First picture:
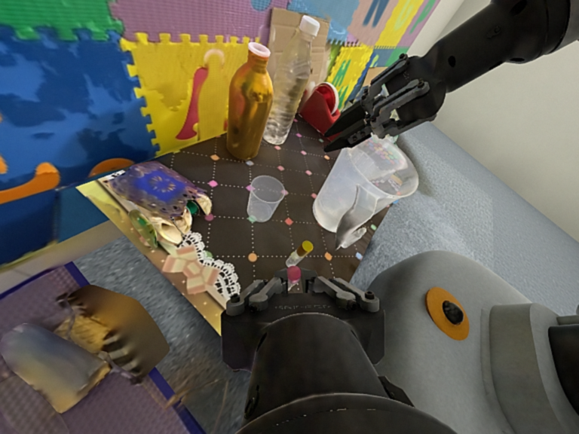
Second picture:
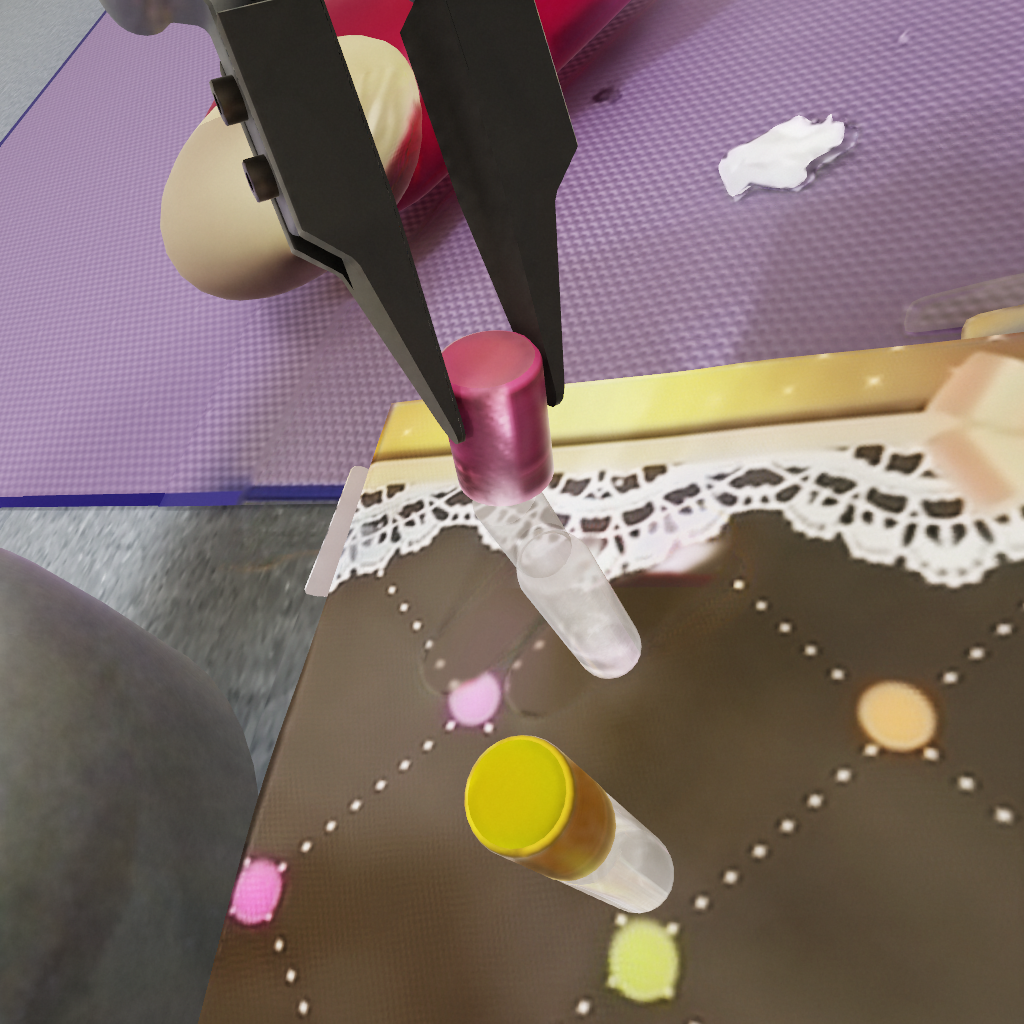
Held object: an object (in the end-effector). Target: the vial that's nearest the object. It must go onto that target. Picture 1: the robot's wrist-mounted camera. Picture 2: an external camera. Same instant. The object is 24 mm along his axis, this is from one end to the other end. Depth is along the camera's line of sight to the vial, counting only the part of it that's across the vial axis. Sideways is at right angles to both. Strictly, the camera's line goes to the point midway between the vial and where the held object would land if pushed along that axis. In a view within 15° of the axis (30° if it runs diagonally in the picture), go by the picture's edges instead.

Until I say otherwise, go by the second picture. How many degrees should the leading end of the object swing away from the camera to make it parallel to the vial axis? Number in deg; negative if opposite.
4
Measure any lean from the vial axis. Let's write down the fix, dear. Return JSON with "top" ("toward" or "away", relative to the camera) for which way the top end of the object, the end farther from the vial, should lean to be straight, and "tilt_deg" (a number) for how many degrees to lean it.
{"top": "toward", "tilt_deg": 4}
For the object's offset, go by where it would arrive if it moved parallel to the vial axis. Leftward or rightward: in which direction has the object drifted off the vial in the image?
Rightward
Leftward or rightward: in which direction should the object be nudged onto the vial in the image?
Leftward
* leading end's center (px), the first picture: (292, 277)
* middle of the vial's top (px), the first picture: (293, 279)
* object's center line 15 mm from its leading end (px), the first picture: (293, 274)
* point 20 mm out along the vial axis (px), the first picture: (299, 275)
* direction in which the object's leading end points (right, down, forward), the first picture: [-0.03, 0.49, 0.87]
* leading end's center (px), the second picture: (505, 471)
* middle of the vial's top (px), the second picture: (504, 495)
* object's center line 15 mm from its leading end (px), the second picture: (494, 403)
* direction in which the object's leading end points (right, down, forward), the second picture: [0.12, 0.70, 0.71]
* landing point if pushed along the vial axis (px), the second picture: (518, 491)
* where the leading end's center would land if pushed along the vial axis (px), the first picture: (291, 278)
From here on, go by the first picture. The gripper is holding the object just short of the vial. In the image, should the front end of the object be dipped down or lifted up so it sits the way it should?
down
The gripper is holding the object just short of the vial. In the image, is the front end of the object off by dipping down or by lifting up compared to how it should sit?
up
